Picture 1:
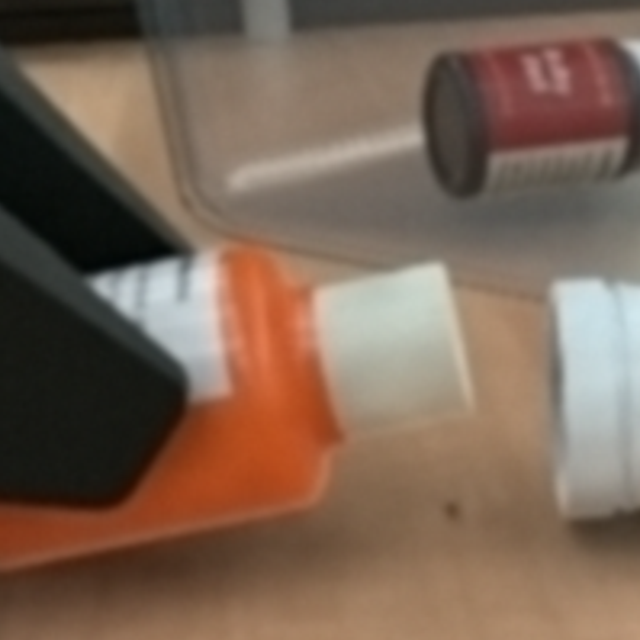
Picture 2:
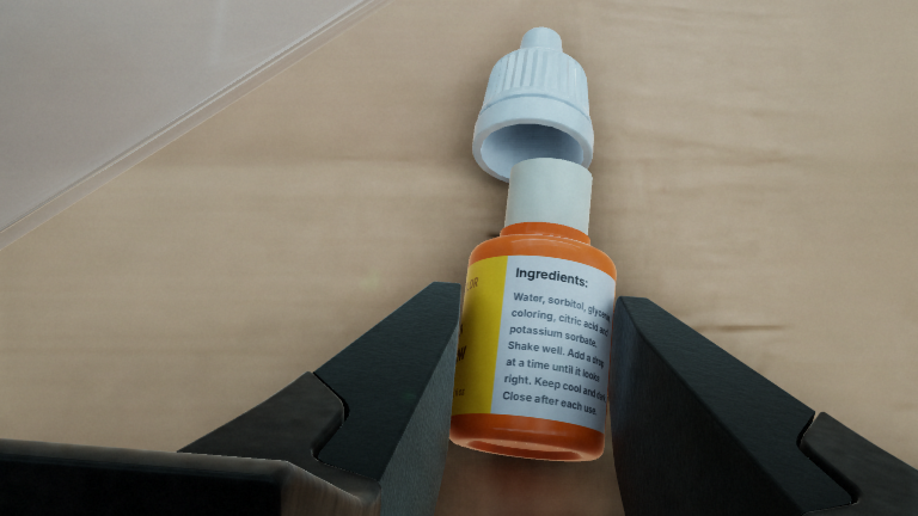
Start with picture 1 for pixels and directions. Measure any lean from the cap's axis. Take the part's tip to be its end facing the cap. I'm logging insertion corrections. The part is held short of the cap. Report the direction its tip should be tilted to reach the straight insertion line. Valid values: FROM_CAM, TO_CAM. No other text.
FROM_CAM
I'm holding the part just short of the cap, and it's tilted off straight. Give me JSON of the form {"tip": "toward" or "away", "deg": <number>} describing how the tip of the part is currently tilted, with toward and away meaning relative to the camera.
{"tip": "toward", "deg": 4}
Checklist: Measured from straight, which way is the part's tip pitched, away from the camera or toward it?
The tip is pitched 4° toward the camera.
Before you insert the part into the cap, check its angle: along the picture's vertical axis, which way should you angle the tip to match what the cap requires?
Down
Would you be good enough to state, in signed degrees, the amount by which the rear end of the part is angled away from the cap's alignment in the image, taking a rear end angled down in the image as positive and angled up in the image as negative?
+9°
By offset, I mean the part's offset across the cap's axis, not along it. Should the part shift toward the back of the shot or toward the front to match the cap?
Toward the back
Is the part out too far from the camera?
No
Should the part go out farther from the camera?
Yes
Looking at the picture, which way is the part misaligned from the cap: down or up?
Up
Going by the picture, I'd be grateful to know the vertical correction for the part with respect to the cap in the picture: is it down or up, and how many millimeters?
Down, 4.7 mm
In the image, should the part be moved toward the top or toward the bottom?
Bottom
